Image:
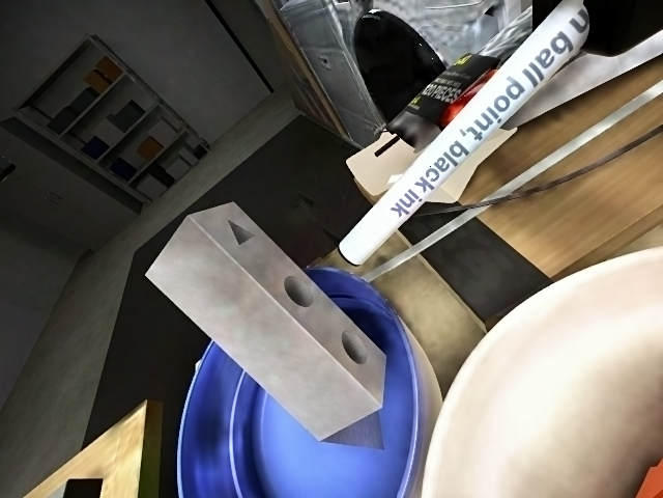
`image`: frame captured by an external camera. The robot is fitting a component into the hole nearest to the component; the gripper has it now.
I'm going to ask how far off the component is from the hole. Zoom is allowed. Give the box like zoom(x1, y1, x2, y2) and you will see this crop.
zoom(270, 100, 480, 310)
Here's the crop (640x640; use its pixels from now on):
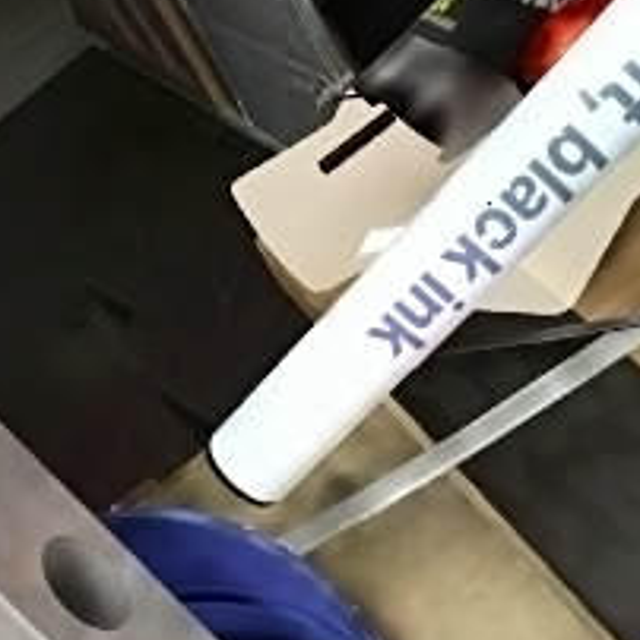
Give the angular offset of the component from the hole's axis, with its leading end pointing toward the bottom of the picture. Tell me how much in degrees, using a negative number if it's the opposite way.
5
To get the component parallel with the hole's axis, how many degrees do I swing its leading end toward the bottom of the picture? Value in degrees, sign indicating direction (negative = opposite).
-5
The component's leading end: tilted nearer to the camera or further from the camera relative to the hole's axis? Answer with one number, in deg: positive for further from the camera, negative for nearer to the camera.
1
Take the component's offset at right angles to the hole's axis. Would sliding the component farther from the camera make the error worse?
Yes
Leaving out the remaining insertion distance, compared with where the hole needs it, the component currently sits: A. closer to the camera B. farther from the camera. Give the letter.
B
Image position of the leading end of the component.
(237,477)
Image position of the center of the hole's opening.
(87,582)
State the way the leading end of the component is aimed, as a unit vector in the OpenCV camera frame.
[-0.62, 0.68, 0.40]
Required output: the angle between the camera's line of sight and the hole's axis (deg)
56
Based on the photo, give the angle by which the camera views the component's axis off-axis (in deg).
67
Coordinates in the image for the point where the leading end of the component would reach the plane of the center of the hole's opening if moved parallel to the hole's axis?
(119,579)
